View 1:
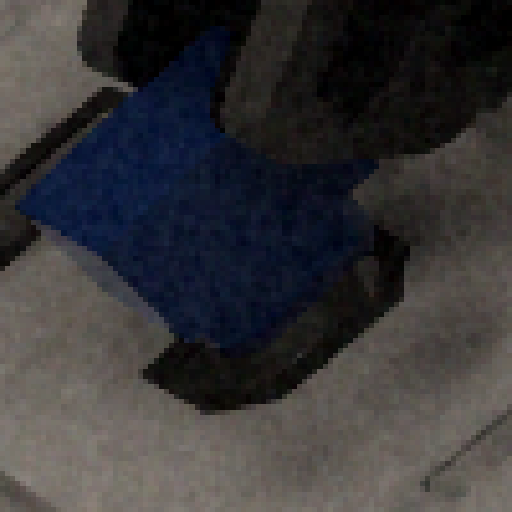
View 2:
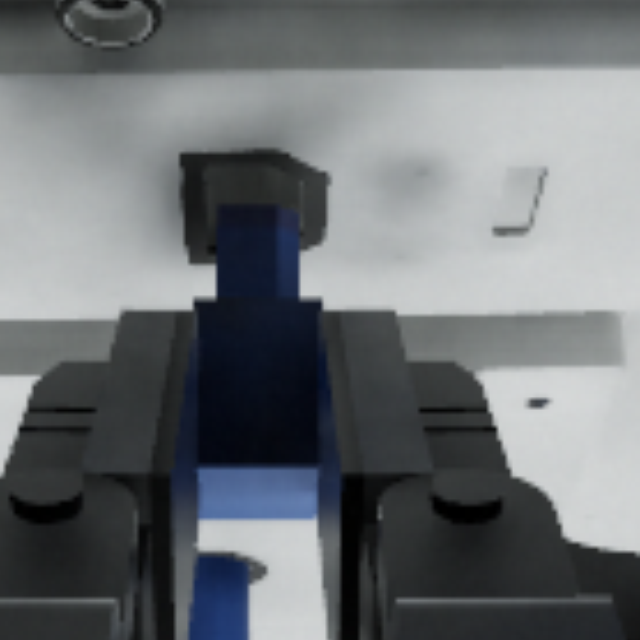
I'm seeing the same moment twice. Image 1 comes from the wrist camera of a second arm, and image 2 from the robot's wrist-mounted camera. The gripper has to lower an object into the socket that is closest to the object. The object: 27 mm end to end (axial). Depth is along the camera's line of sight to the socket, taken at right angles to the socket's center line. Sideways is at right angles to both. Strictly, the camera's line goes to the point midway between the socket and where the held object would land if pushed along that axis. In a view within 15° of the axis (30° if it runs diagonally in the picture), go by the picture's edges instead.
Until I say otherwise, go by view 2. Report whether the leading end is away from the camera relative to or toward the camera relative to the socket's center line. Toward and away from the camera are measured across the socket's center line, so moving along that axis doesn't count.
toward
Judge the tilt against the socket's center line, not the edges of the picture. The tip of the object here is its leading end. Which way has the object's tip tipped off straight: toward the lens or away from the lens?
Toward the lens, by 6.6°.
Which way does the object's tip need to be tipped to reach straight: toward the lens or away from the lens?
Away from the lens, by 6.6°.
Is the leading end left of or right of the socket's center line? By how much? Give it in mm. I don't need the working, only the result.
0.3 mm right
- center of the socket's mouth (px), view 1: (287, 317)
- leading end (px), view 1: (290, 283)
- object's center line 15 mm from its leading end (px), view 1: (217, 202)
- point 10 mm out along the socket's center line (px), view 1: (251, 257)
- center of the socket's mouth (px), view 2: (254, 211)
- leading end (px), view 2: (257, 237)
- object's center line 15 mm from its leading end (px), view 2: (257, 380)
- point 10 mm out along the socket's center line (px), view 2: (255, 298)
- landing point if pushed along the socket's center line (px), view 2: (257, 203)
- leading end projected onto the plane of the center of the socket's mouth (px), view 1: (303, 306)
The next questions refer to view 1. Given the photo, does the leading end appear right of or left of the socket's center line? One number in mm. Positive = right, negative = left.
1.6
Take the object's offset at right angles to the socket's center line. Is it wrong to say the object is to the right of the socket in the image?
No
